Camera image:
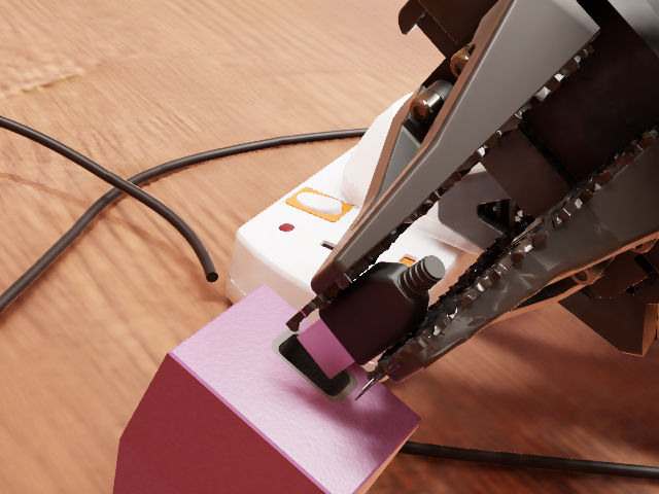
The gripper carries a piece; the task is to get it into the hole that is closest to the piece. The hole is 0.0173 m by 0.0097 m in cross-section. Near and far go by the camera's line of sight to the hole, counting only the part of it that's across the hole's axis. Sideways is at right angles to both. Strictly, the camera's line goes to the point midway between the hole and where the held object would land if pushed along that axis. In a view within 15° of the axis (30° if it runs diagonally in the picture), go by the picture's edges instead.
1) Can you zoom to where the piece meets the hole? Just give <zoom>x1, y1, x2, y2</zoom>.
<zoom>170, 144, 520, 494</zoom>
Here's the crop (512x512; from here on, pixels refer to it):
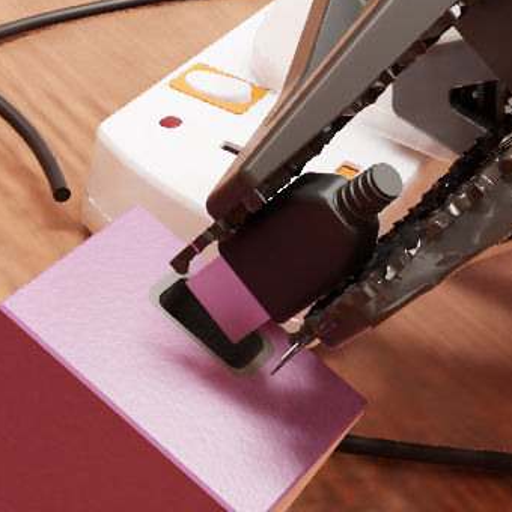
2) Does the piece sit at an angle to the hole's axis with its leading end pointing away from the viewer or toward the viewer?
away
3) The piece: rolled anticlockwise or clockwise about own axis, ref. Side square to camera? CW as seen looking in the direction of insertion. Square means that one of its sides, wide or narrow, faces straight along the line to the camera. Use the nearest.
anticlockwise
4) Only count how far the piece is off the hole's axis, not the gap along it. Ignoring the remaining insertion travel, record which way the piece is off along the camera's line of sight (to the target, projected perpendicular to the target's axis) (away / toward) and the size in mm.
Toward, 1 mm
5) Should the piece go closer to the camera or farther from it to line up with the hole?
Farther
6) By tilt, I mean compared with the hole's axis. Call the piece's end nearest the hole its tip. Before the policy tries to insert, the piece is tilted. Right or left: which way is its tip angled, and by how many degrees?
Left, 13 degrees
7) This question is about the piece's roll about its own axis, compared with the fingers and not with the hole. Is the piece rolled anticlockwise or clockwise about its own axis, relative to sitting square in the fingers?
clockwise
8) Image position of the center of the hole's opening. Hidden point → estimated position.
[211, 322]
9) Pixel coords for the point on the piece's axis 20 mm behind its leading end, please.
[291, 251]
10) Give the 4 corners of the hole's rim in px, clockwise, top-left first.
[153, 299], [186, 273], [269, 344], [238, 373]
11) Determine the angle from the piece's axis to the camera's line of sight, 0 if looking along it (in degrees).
42°
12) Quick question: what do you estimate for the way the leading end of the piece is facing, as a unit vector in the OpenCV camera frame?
[-0.54, 0.46, 0.71]
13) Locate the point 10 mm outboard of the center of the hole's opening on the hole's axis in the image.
[239, 281]
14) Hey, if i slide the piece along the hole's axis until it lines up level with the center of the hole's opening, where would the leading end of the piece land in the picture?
[205, 325]
